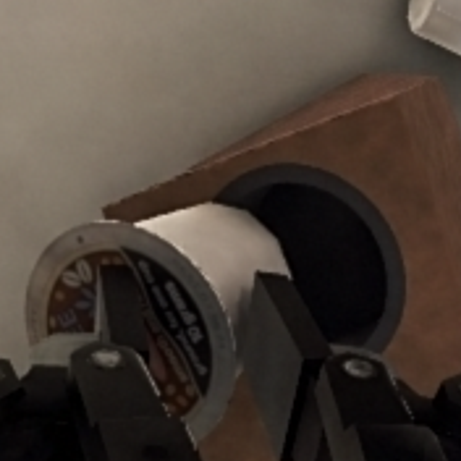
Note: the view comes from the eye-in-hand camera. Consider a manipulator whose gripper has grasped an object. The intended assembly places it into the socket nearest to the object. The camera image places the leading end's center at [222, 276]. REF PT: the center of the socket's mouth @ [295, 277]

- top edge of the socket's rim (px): [304, 184]
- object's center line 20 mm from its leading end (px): [183, 302]
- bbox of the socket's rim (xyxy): [209, 182, 387, 367]
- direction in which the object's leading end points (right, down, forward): [0.60, -0.35, 0.72]
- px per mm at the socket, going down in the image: 4.0
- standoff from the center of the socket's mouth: 3 mm
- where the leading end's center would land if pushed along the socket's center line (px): [226, 273]
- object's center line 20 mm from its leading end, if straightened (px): [184, 301]
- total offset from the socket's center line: 18 mm
